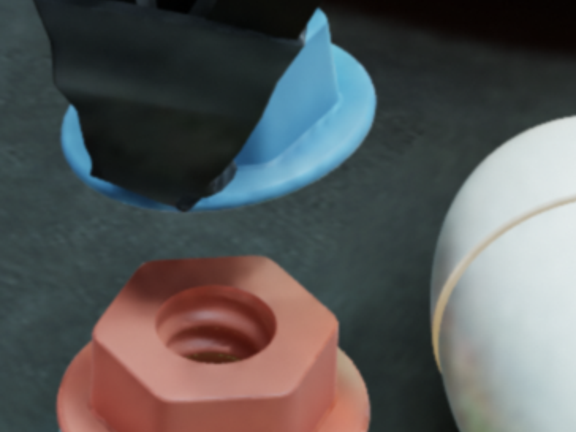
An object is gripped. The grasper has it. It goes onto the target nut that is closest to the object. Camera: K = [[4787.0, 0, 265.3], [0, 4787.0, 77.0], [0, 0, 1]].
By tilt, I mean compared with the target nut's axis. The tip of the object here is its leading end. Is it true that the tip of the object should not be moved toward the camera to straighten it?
Yes
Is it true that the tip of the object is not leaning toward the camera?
No
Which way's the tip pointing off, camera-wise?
Toward the camera.
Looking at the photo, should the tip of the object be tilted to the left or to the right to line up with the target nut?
To the left.
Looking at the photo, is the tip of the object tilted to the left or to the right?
To the right.
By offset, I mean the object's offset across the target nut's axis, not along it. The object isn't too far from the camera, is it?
Yes, it is.
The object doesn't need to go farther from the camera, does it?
No, it doesn't.
